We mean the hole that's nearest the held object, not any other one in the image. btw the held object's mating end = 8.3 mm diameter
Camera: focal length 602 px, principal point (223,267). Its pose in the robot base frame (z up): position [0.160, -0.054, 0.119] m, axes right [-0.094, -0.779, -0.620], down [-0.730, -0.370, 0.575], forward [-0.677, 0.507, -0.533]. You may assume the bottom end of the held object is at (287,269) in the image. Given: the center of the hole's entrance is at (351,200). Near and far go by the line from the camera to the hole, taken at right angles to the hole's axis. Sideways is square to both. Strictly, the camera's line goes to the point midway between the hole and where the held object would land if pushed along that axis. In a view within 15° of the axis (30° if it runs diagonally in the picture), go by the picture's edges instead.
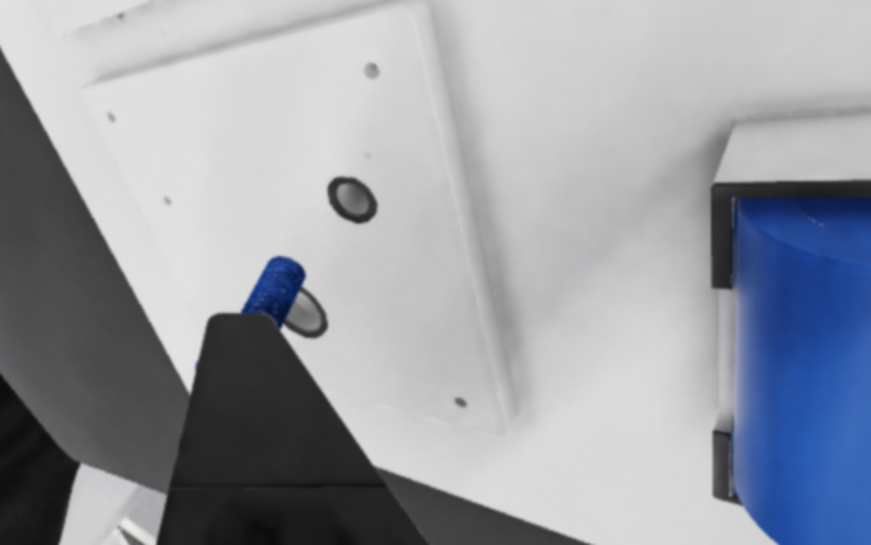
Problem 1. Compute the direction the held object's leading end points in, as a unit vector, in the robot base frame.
[0.08, 0.20, -0.98]

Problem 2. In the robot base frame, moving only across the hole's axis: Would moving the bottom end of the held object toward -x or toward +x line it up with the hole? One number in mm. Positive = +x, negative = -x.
-2.1

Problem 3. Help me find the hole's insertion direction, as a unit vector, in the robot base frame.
[0.00, 0.00, -1.00]

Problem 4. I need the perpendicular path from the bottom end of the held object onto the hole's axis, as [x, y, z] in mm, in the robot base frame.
[-2.1, 1.8, 0.0]

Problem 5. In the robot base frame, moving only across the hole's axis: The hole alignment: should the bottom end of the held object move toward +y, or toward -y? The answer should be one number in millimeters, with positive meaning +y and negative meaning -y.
1.8

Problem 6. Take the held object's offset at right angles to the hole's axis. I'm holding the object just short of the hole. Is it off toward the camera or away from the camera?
It's off toward the camera.

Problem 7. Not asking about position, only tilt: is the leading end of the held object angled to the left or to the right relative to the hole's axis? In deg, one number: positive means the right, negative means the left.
-12

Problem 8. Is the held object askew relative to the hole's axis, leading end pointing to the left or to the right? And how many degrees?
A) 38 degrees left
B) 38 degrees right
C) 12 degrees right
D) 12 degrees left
D
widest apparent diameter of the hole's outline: 38 px
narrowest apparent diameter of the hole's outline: 27 px
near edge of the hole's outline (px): (361,190)
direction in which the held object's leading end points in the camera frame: [0.44, -0.70, 0.57]
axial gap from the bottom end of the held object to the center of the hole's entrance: 29.2 mm
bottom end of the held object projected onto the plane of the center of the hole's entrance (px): (359,195)
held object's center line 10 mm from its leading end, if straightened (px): (257,299)
